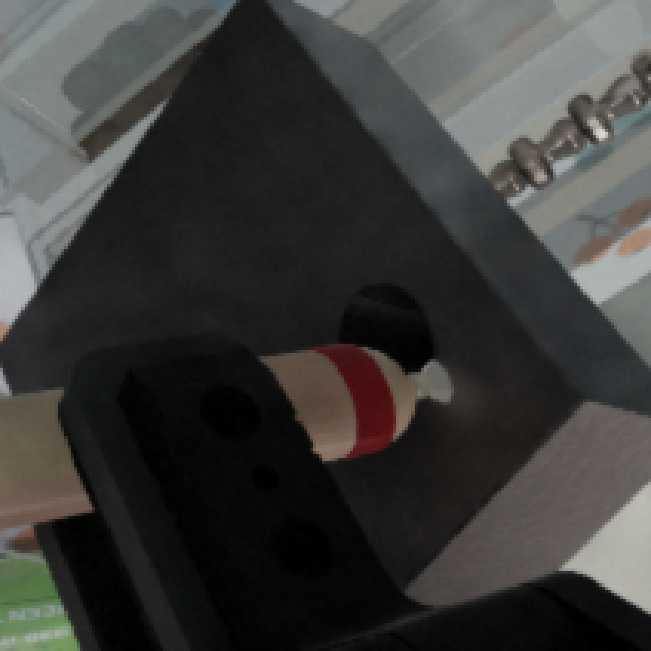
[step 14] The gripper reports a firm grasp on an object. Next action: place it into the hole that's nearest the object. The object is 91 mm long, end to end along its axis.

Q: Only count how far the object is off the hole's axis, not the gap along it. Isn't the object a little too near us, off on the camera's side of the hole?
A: Yes
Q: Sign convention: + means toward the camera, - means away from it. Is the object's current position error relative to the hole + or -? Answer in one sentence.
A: The error is +.
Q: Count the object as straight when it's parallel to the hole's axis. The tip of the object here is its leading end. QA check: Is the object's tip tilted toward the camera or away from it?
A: The tip is tilted 9° toward the camera.
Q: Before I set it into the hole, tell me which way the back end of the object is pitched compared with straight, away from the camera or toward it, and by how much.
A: Away from the camera by 9°
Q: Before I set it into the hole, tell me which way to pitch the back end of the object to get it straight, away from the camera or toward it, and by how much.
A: Toward the camera by 9°
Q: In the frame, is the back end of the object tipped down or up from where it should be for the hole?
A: down
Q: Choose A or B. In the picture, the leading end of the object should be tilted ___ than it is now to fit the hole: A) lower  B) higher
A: A
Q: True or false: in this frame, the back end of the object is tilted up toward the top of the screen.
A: False
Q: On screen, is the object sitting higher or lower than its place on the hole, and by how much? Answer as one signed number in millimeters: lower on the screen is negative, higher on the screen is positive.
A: -2.9 mm
